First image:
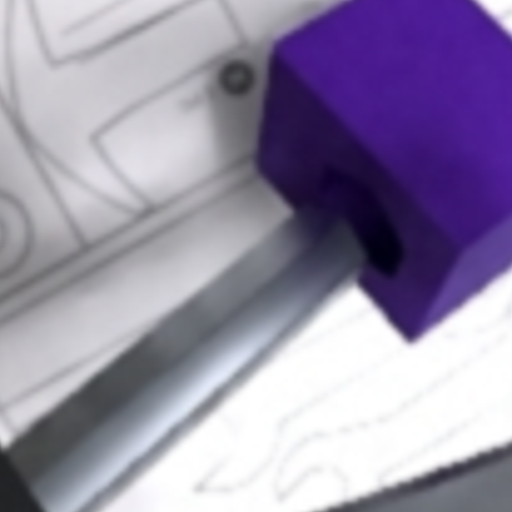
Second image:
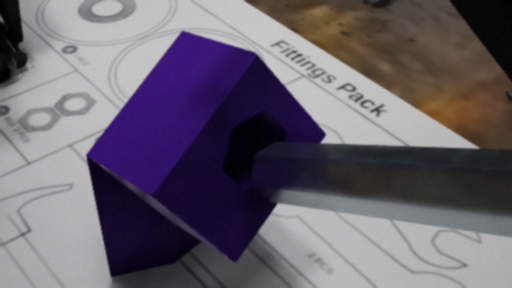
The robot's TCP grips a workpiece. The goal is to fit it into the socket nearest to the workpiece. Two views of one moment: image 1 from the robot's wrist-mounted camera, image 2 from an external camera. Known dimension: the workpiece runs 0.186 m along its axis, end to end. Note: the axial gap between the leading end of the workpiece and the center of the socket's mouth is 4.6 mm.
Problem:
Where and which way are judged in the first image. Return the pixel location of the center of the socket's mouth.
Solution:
[360, 221]
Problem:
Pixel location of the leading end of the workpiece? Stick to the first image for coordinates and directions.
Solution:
[330, 244]
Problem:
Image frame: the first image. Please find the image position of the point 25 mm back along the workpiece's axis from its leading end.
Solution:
[244, 318]
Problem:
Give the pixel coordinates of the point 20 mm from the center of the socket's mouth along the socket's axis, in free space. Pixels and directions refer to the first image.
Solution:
[275, 280]
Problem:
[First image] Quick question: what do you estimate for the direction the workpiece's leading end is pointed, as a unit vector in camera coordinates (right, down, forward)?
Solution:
[0.69, -0.54, 0.49]
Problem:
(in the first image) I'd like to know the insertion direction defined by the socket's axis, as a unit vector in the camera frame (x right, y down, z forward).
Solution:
[0.81, -0.53, 0.25]
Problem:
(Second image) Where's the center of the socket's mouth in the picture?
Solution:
[255, 150]
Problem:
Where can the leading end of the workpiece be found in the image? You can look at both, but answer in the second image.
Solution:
[274, 171]
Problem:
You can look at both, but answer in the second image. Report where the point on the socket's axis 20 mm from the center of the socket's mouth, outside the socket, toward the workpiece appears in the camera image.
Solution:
[300, 170]
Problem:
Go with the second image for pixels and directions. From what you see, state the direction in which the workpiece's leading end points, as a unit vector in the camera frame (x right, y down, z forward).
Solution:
[-0.57, -0.02, 0.82]
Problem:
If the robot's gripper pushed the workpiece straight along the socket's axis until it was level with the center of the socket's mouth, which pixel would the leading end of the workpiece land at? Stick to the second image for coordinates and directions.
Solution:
[264, 167]
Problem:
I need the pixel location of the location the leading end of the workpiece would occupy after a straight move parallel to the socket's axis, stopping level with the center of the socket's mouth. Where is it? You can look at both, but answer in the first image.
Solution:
[348, 231]
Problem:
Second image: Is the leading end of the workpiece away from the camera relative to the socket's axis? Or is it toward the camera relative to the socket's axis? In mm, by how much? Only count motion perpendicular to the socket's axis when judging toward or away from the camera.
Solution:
6 mm away
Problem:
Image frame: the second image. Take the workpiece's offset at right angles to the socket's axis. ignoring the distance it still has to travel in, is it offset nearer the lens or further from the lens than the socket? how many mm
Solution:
further from the lens, 6 mm
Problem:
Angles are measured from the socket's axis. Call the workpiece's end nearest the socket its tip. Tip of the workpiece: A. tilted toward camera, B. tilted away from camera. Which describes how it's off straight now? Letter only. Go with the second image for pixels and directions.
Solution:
B
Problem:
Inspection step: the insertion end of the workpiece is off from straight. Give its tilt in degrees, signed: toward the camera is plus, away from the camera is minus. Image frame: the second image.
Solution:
-10°
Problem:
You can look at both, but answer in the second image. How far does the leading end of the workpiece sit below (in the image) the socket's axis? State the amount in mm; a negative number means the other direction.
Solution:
3
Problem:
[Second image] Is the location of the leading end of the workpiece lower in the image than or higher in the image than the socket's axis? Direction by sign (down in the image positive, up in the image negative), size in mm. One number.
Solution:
3
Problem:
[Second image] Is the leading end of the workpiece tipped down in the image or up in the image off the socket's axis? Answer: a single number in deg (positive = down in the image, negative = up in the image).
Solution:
12
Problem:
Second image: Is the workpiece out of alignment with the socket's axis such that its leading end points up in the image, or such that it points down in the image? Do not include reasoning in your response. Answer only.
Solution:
Down
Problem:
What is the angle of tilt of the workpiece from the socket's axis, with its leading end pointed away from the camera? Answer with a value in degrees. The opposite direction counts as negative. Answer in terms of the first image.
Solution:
15
